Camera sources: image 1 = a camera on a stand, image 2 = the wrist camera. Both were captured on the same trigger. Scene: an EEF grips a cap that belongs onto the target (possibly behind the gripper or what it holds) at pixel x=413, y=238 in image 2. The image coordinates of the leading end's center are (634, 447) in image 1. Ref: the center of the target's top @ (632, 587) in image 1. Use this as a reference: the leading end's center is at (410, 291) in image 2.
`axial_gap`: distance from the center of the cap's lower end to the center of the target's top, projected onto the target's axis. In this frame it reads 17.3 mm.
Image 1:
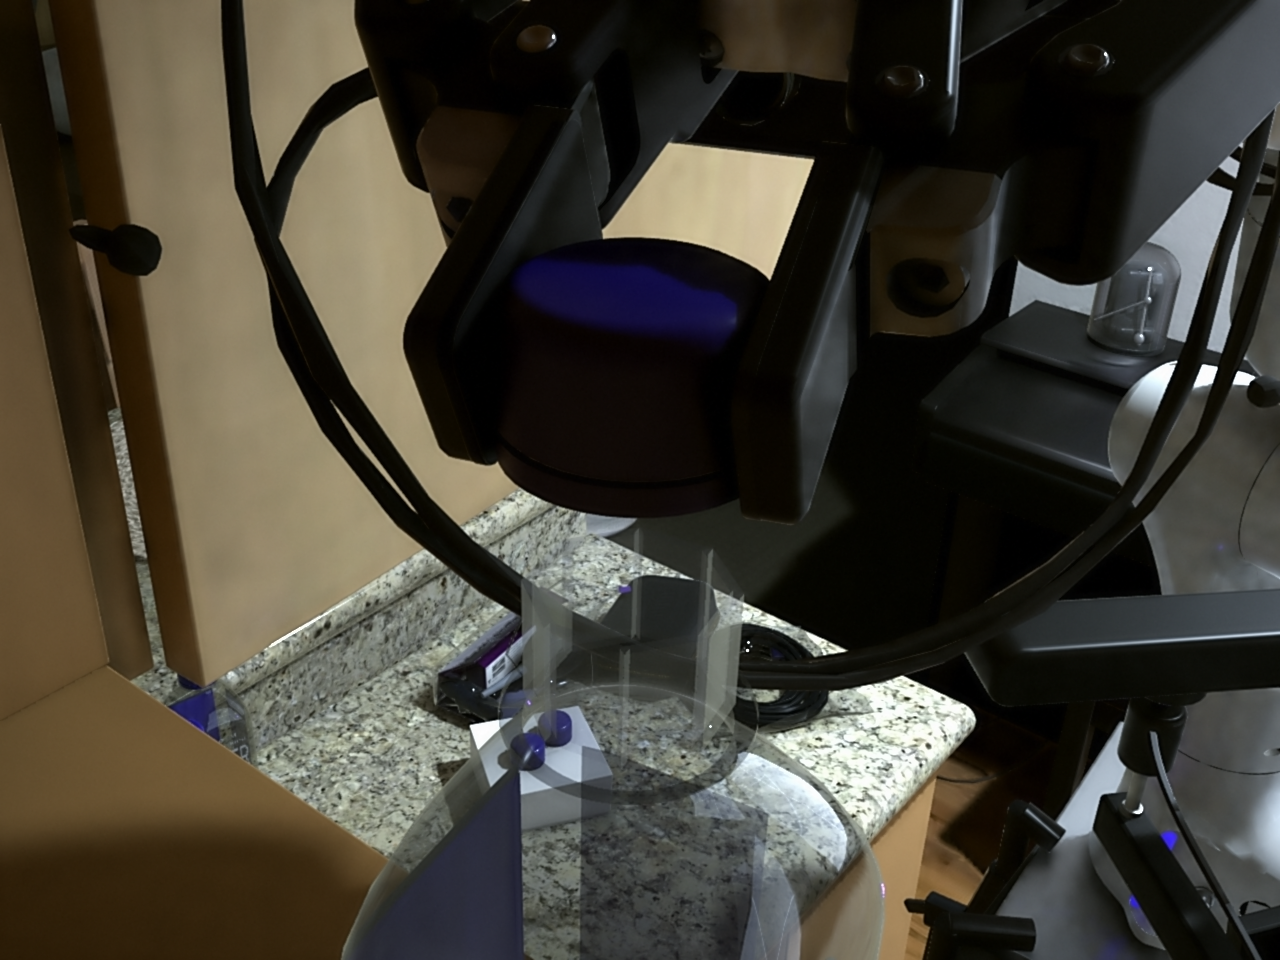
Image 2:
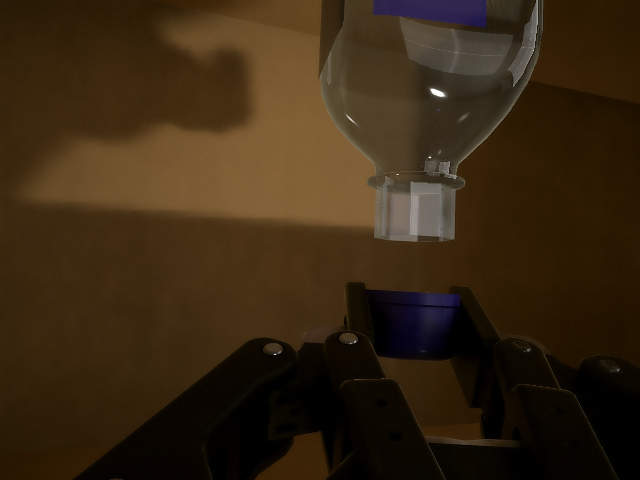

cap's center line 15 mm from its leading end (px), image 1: (637, 321)
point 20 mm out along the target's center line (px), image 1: (636, 434)
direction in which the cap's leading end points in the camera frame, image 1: [-0.02, 0.87, 0.49]
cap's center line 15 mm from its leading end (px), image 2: (408, 339)
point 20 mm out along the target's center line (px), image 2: (411, 300)
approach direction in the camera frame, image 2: [0.04, -1.00, 0.08]
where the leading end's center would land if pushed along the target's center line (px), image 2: (411, 238)
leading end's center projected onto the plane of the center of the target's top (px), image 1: (630, 576)
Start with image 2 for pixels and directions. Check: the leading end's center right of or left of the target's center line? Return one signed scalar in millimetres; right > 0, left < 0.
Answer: -0.5
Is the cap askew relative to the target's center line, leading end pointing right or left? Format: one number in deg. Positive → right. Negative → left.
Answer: 0.6
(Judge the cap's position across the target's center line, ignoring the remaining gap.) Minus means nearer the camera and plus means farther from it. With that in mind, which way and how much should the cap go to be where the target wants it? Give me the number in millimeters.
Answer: +2.0 mm
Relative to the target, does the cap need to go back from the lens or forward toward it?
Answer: Back from the lens, 2.0 mm.
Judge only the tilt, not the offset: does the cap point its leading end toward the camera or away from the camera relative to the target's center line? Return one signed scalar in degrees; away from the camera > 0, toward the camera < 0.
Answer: 1.0
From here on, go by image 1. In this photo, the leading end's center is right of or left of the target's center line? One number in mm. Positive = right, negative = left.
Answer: -0.2
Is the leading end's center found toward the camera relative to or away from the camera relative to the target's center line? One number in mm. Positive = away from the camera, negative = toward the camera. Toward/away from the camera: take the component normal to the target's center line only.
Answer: 2.1
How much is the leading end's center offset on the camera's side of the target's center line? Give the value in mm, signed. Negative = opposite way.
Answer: -2.1
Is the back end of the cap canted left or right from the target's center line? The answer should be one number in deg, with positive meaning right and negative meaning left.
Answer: -0.5
